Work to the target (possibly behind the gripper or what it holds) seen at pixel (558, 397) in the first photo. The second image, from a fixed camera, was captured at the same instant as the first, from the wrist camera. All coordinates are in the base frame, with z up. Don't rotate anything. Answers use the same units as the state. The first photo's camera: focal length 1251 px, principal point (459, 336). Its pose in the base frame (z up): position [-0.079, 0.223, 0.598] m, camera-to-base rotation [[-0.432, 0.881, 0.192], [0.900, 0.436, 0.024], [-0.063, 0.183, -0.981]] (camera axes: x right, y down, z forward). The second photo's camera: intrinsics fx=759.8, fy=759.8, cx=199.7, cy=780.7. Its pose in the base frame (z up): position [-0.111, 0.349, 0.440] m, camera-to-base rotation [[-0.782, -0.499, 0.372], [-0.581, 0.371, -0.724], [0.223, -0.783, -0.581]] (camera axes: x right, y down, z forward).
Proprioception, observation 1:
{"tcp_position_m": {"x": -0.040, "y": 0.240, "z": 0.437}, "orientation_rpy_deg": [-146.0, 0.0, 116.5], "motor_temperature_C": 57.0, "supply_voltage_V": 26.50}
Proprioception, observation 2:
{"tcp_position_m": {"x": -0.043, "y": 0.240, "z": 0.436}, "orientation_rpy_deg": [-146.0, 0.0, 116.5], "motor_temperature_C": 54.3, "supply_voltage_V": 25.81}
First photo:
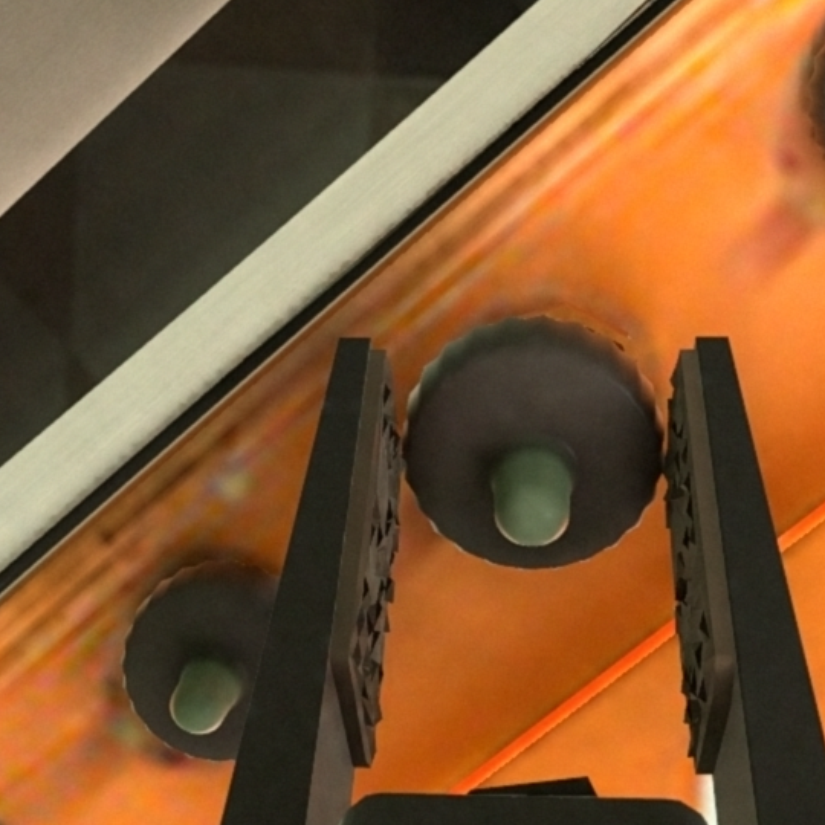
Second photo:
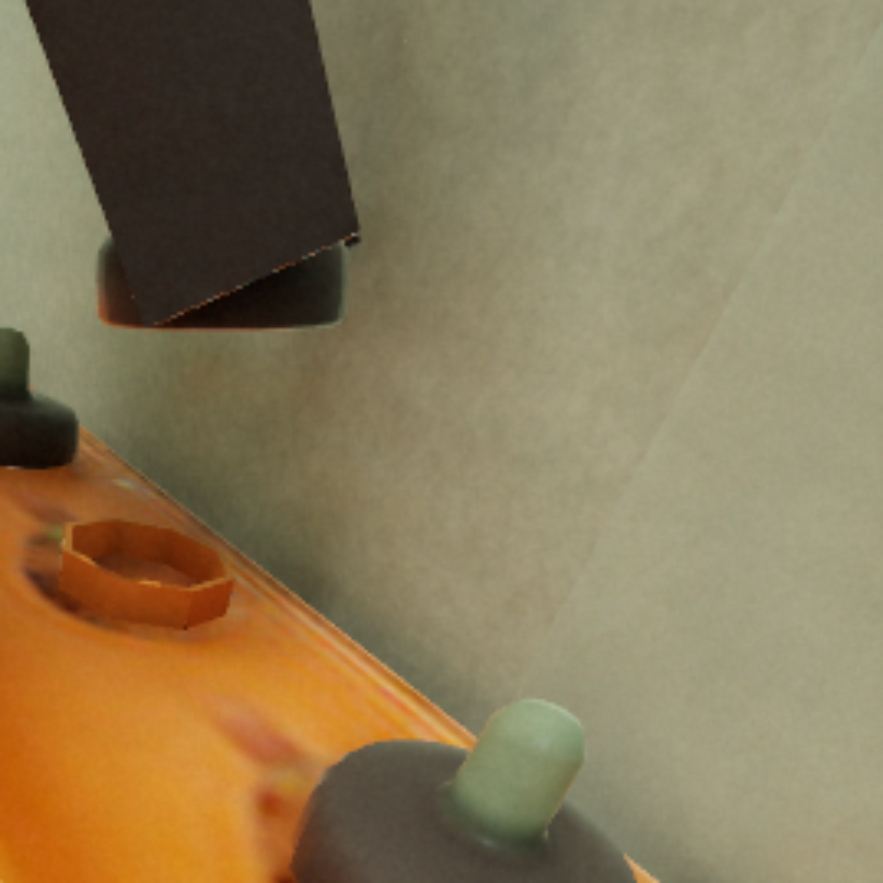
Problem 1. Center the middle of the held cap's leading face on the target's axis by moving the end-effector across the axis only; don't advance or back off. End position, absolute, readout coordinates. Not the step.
{"x": -0.042, "y": 0.245, "z": 0.436}
